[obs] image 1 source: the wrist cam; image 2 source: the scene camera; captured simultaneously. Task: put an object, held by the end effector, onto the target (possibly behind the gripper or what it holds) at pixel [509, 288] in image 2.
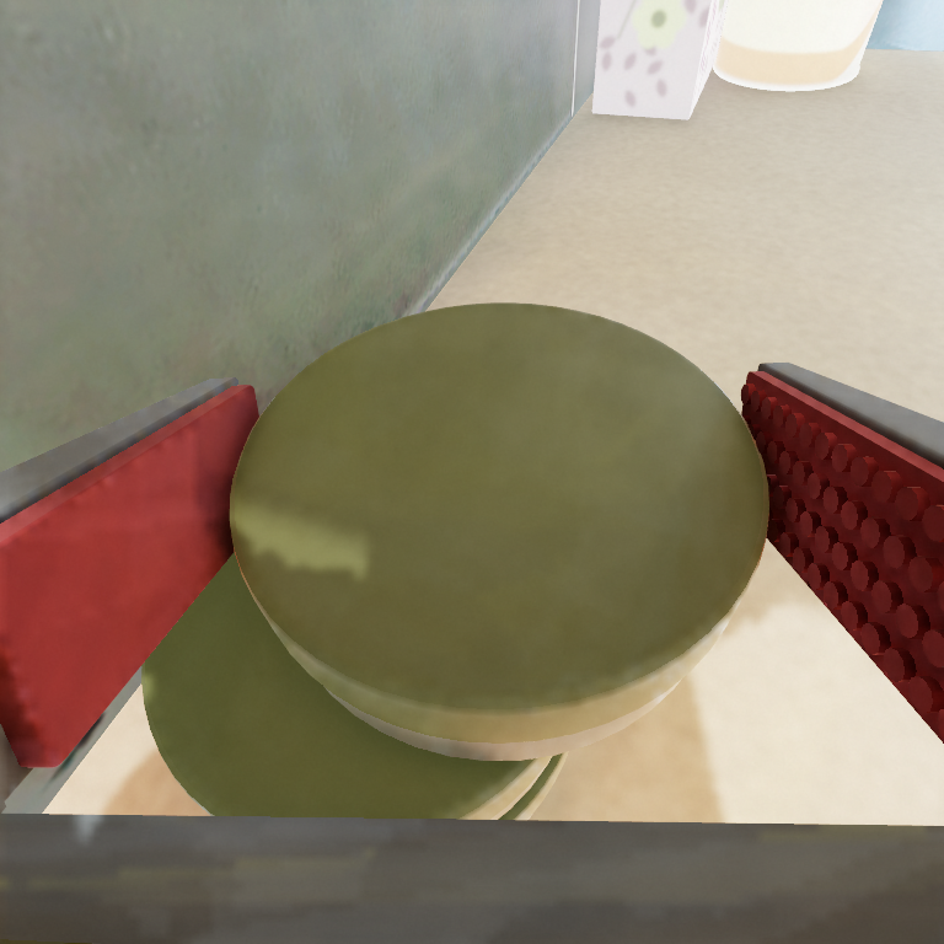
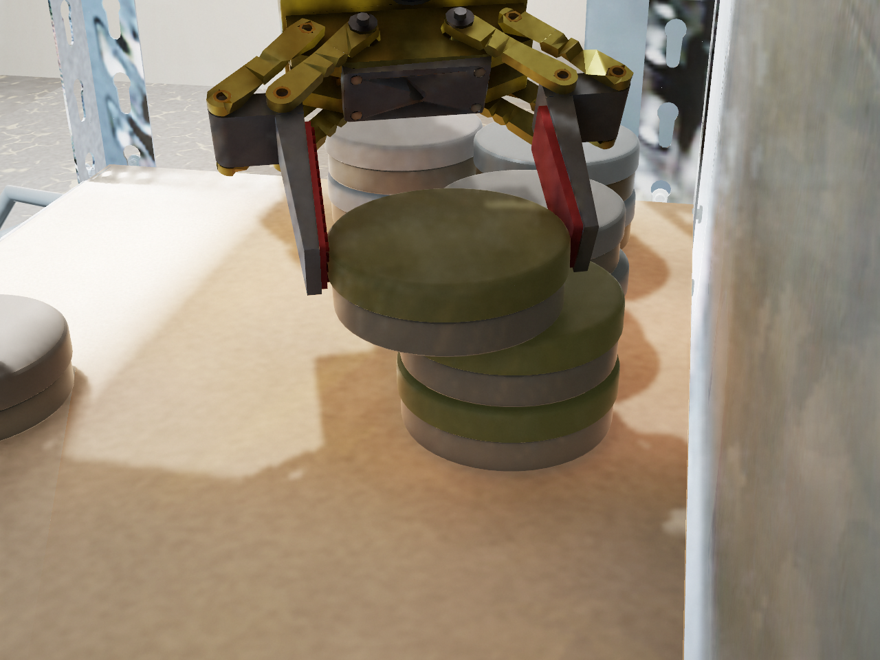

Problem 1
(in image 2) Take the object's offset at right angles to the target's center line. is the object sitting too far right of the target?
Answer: no
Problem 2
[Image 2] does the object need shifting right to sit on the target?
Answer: yes
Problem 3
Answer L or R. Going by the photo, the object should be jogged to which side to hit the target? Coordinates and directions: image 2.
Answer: R
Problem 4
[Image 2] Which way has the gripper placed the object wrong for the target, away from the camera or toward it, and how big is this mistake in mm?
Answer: Toward the camera, 13.2 mm.
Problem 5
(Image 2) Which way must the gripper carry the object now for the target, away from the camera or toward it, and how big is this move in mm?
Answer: Away from the camera, 13.2 mm.
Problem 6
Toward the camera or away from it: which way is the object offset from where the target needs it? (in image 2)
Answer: Toward
